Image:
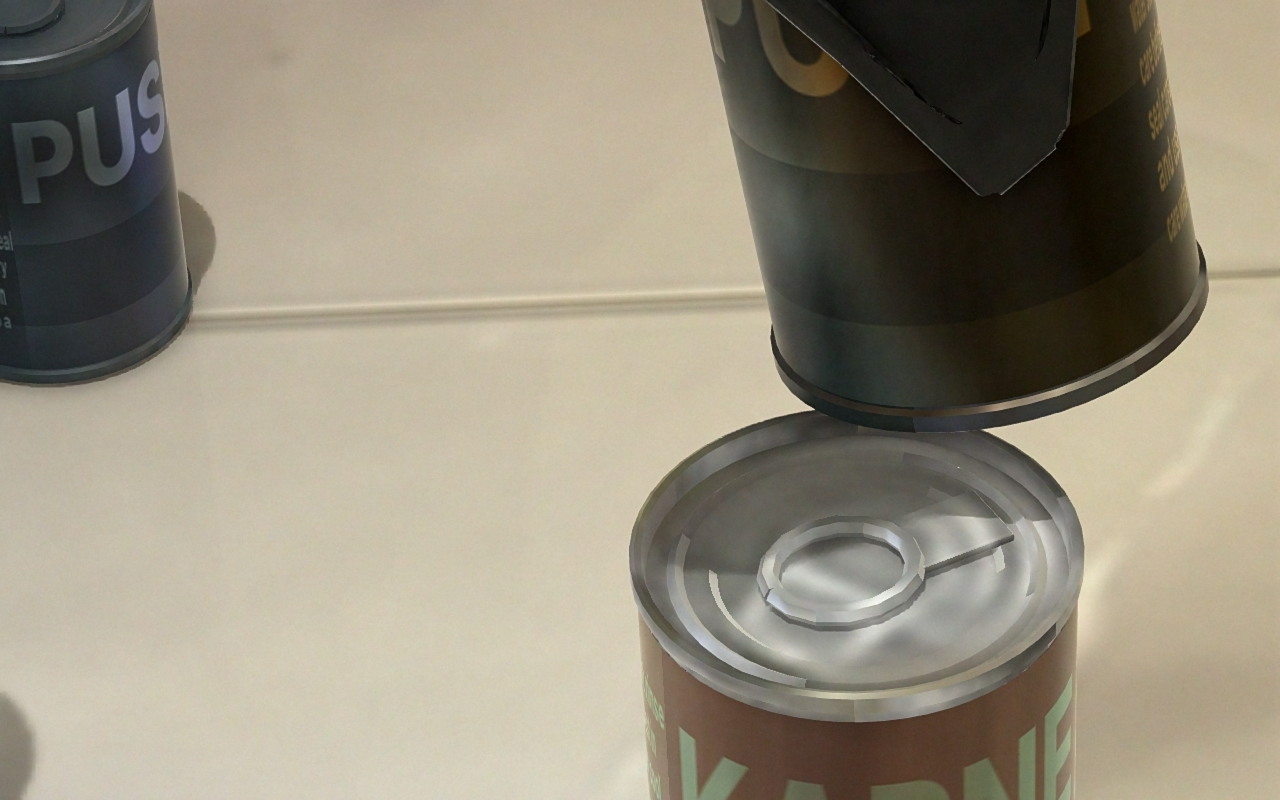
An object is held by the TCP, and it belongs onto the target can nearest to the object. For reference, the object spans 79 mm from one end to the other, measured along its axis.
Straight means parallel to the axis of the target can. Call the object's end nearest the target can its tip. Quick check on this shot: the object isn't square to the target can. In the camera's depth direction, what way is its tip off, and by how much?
Toward the camera, 8°
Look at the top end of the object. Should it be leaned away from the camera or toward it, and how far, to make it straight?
Toward the camera, 8 degrees
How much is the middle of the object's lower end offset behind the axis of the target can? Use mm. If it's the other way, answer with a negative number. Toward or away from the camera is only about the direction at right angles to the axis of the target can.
+33.0
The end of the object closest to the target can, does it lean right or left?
It leans right.
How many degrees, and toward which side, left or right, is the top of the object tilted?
10 degrees, left
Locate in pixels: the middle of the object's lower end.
(990, 317)
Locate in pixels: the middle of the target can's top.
(856, 545)
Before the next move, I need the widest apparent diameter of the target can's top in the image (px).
458
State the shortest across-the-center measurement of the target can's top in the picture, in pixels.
291
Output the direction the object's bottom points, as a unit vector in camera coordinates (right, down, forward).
[0.21, 0.85, 0.49]
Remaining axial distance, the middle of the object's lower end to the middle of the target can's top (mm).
8.3 mm
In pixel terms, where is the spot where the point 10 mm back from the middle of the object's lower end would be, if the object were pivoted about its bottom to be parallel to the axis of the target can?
(990, 251)
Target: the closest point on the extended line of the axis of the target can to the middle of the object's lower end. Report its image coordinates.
(855, 490)
